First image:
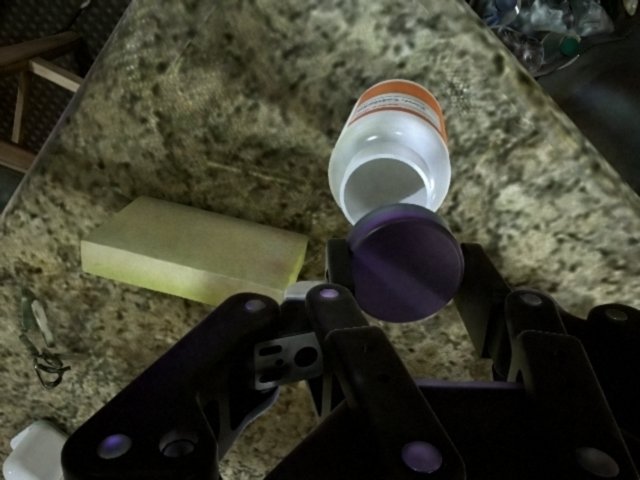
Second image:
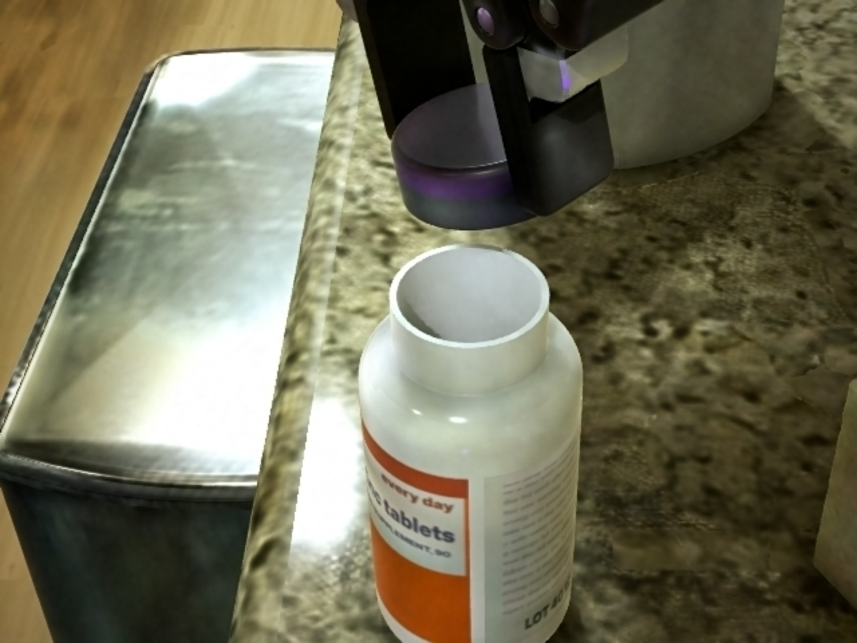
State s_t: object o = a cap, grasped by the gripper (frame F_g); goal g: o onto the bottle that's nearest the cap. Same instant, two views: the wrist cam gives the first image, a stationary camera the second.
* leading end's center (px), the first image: [397, 255]
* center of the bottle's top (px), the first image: [384, 197]
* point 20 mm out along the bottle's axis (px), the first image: [381, 220]
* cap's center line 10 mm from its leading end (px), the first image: [402, 269]
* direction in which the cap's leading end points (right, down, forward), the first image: [-0.02, -0.42, 0.91]
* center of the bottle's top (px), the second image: [469, 293]
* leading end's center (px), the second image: [494, 180]
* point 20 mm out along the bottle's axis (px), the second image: [468, 218]
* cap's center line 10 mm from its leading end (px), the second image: [486, 138]
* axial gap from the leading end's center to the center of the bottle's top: 19.7 mm
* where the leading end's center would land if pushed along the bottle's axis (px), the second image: [494, 253]
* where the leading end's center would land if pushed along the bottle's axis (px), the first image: [399, 230]
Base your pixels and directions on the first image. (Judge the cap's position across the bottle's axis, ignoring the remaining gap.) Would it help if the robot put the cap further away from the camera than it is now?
No
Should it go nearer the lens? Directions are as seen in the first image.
Yes
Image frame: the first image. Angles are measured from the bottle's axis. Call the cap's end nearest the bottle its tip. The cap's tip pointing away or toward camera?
away
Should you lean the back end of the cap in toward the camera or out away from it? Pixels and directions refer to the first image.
away
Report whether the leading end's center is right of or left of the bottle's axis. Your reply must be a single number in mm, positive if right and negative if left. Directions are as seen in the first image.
7.0
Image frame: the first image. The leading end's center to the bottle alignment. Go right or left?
left
